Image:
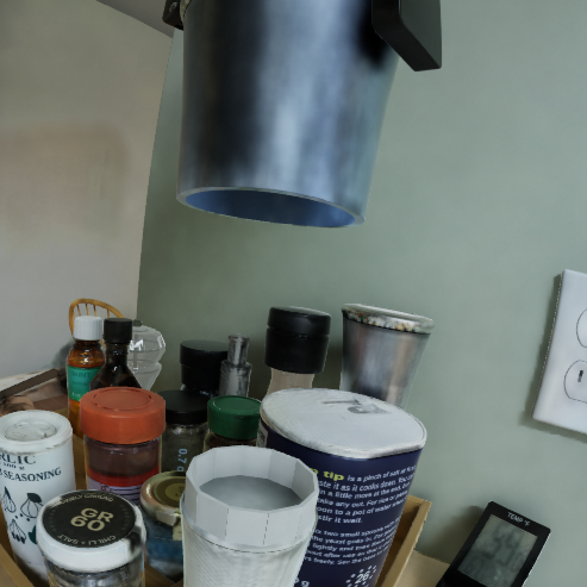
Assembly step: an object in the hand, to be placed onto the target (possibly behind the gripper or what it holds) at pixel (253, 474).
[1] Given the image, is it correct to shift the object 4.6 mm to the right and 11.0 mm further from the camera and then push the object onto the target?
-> Yes. It's already straight, so go ahead.
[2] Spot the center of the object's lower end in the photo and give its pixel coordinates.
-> (270, 210)
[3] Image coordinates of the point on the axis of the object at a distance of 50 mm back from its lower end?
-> (290, 48)
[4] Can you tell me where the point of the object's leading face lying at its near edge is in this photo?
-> (269, 189)
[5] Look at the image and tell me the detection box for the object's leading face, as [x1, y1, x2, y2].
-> [175, 186, 364, 228]
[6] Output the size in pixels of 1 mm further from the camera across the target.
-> 1.5
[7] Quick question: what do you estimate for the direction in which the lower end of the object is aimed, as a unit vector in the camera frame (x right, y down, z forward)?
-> [-0.12, 0.96, 0.26]
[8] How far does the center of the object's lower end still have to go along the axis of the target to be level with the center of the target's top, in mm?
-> 80.2 mm
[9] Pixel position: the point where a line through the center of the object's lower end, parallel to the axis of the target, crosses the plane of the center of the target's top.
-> (236, 490)
